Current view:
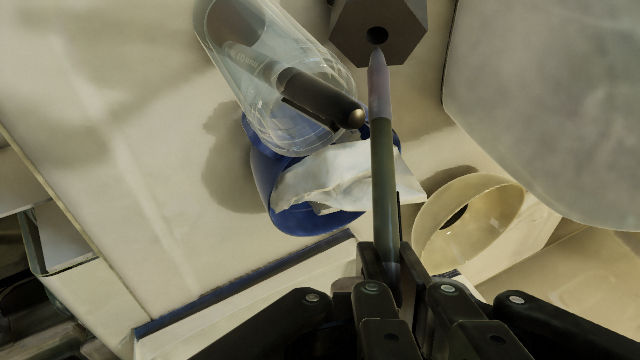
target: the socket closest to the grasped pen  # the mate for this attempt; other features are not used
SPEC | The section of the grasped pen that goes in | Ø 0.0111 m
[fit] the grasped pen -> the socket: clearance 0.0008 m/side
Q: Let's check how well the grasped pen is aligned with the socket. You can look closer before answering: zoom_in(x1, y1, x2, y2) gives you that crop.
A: zoom_in(320, 0, 450, 130)
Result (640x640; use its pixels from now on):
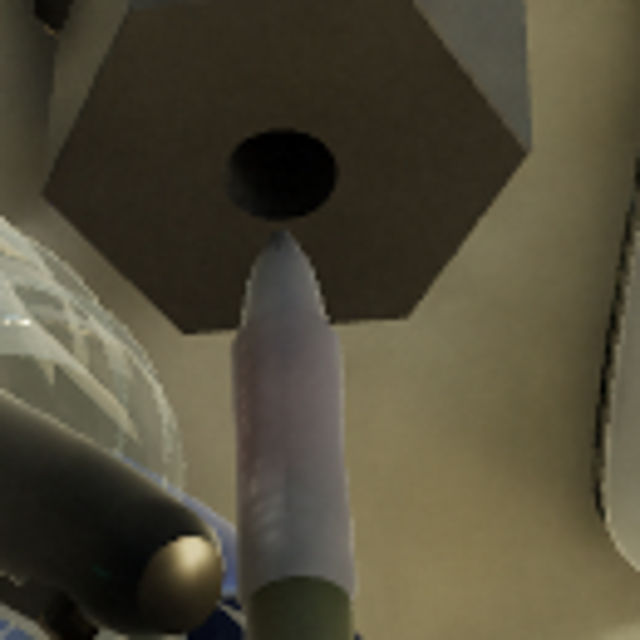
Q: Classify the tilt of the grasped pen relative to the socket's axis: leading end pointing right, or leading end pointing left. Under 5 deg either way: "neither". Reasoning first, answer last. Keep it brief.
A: Leading end at (279, 238)
30 mm back along its center line: (290, 459)
If it were straight, that would be at (272, 458)
The difference has a component of 18.8 px right
At about 10.34 px/mm, that's 18.8 / 10.34 = 1.8 mm
Its back end leans asin(1.8 / 30) = 3° that way, so its leading end points left
=> neither
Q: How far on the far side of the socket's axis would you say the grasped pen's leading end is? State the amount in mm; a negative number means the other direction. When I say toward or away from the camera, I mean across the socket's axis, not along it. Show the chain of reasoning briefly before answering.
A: Leading end at (279, 238), socket at (280, 176)
Gap along the axis ≈ 17.1 mm
Pushed straight in, it lands at (283, 125)
Its miss has a component of 50.4 px towards the camera
Scale that way ≈ 7.31 px/mm
Offset = 50.4 / 7.31 = 6.9 mm
=> -6.9
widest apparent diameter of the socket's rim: 115 px
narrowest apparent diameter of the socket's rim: 90 px
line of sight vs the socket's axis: 41 deg
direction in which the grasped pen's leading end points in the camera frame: [0.03, -0.88, 0.48]
